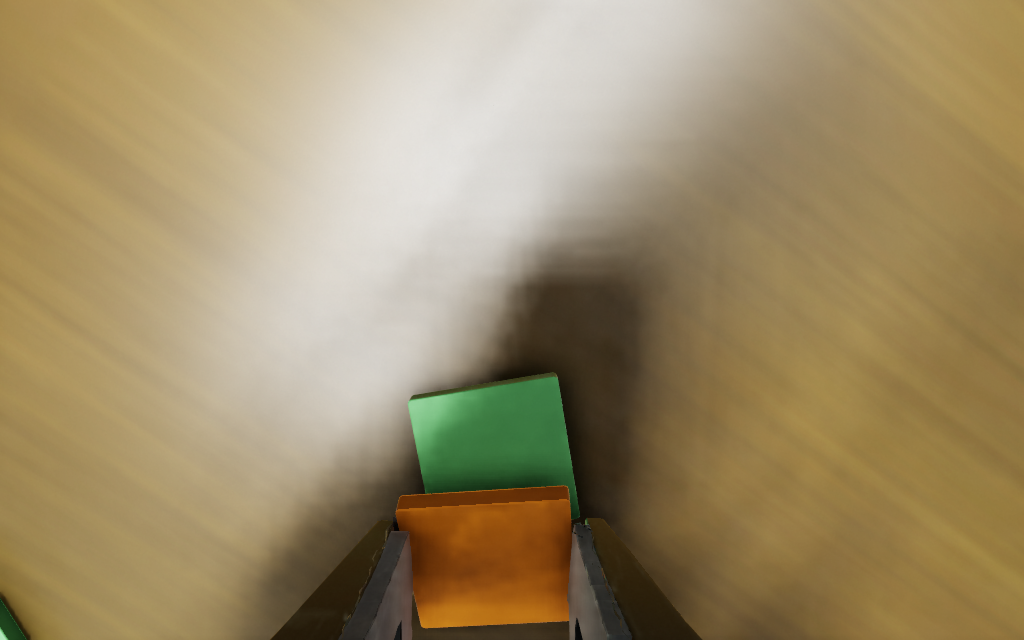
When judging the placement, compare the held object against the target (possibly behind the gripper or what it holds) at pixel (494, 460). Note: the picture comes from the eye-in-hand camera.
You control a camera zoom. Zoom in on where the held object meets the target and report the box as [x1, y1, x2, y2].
[300, 200, 740, 640]
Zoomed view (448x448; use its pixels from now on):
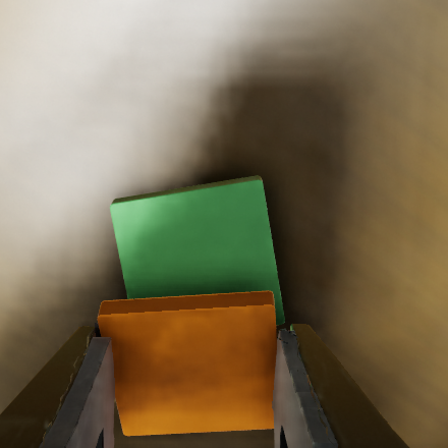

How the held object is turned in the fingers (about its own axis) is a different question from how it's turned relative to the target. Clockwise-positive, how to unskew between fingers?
+6°

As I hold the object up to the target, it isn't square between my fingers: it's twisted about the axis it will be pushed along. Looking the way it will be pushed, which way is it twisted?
Counterclockwise

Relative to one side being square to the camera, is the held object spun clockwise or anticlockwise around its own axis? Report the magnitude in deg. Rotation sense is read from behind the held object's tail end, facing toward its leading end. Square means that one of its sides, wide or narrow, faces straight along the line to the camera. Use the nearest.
anticlockwise, 8 degrees

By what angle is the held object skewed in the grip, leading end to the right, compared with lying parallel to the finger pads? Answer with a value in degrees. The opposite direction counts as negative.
+1

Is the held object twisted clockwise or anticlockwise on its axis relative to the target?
clockwise

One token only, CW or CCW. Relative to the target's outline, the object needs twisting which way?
CCW

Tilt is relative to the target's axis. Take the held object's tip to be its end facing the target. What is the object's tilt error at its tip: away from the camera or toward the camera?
The tip is off by 18° toward the camera.

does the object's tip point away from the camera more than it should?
no

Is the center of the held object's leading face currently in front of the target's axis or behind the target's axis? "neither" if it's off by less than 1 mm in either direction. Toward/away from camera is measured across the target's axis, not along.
behind

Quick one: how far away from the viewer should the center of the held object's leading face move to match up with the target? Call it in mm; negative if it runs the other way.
-11.1

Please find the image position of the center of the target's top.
[198, 265]

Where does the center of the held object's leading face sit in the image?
[195, 358]

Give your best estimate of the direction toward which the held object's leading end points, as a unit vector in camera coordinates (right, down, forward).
[0.01, -0.45, 0.89]

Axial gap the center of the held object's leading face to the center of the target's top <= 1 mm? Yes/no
no

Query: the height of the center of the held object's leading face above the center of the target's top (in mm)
9.0 mm

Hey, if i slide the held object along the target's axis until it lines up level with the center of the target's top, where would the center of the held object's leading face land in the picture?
[197, 330]

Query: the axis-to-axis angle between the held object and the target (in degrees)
18 degrees
